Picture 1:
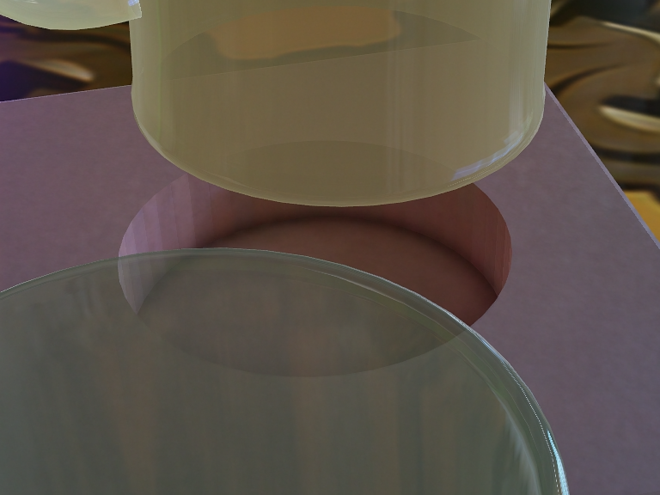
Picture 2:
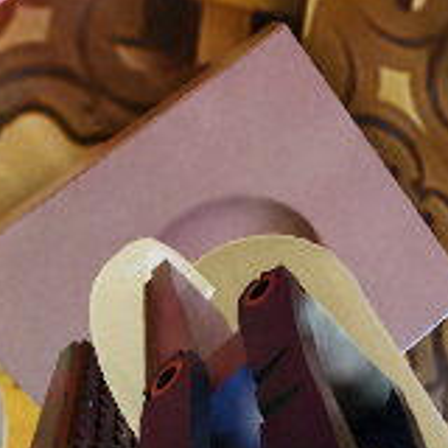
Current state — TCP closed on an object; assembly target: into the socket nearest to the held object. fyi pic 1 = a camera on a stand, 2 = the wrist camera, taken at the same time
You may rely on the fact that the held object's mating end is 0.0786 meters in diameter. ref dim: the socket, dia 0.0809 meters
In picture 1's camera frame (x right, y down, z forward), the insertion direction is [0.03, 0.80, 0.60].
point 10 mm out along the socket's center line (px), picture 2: (238, 304)
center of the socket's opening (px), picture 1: (314, 244)
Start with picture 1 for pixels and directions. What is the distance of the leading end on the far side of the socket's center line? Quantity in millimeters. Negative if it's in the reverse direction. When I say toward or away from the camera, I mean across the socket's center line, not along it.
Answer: 3.3
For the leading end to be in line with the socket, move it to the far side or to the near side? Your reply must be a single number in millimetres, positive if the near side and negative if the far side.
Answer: 3.3
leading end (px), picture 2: (261, 341)
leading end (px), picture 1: (338, 93)
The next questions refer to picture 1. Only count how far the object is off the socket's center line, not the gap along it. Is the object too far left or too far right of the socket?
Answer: right
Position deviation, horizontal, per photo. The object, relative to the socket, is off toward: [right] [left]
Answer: Right
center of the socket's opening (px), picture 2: (235, 294)
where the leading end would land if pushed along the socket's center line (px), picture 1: (342, 233)
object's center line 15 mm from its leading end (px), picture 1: (338, 22)
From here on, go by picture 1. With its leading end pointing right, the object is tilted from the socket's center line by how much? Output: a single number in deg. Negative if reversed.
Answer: -2
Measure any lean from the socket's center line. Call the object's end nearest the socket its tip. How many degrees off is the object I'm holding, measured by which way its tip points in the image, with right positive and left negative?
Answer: -2°
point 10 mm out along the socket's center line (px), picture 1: (312, 204)
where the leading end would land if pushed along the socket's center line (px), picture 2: (249, 302)
